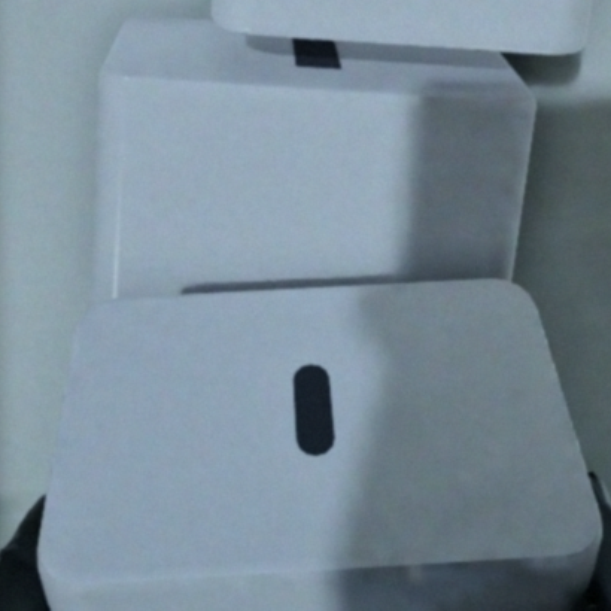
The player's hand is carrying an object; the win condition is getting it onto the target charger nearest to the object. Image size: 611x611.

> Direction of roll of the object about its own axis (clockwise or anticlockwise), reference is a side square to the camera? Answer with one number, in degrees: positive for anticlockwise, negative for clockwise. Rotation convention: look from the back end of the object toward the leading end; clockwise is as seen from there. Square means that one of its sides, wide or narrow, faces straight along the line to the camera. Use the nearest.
-1
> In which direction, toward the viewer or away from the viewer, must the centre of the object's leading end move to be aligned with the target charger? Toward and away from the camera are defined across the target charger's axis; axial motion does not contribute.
toward
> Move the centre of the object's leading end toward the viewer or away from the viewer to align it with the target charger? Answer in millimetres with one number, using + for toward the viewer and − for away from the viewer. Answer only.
+3.8
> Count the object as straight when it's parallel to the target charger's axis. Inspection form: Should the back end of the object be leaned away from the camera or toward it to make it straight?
The back end should be leaned 18° toward the camera.
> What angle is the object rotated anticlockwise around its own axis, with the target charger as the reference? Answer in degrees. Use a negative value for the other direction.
+7
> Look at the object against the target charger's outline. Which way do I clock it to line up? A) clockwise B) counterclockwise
A
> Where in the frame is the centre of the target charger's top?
(301, 330)
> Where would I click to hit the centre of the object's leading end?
(308, 435)
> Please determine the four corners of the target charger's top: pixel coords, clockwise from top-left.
(102, 72), (537, 100), (473, 553), (86, 539)
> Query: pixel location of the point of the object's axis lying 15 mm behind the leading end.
(317, 581)
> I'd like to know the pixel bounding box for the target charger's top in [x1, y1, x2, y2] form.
[86, 72, 537, 553]
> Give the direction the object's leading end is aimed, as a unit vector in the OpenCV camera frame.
[-0.05, -0.55, 0.84]
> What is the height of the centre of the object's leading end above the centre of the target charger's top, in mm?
13.5 mm
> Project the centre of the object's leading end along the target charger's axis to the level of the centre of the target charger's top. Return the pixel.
(302, 360)
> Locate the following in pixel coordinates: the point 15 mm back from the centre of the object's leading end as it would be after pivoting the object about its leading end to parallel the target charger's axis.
(316, 542)
